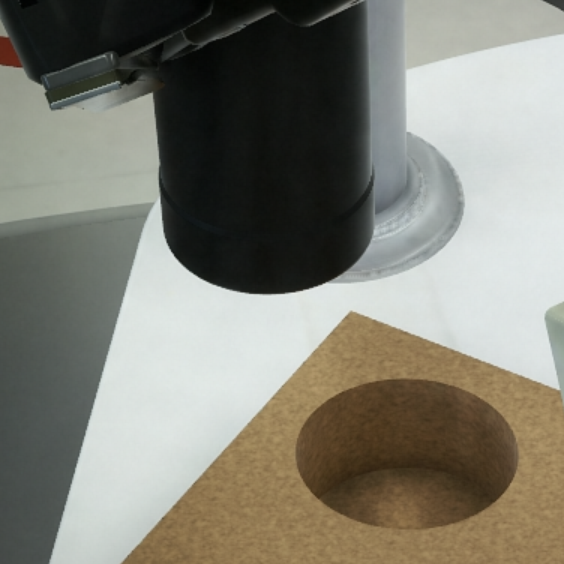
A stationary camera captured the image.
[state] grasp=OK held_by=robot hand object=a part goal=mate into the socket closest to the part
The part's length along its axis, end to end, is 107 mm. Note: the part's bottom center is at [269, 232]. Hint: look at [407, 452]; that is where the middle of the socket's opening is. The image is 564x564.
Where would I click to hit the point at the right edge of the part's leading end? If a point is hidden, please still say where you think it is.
[374, 229]
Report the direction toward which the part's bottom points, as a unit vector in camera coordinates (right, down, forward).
[0.00, 0.74, 0.67]
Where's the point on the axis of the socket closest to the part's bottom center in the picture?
[404, 285]
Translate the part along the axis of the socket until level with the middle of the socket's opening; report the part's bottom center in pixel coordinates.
[277, 399]
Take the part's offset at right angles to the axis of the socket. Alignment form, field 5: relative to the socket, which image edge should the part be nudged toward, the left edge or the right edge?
Right edge
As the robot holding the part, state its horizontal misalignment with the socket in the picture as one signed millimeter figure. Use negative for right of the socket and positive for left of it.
+20 mm
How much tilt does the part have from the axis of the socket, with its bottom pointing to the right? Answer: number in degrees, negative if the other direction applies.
0.3
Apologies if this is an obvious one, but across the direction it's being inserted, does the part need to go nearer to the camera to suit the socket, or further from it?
nearer
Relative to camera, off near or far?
Far
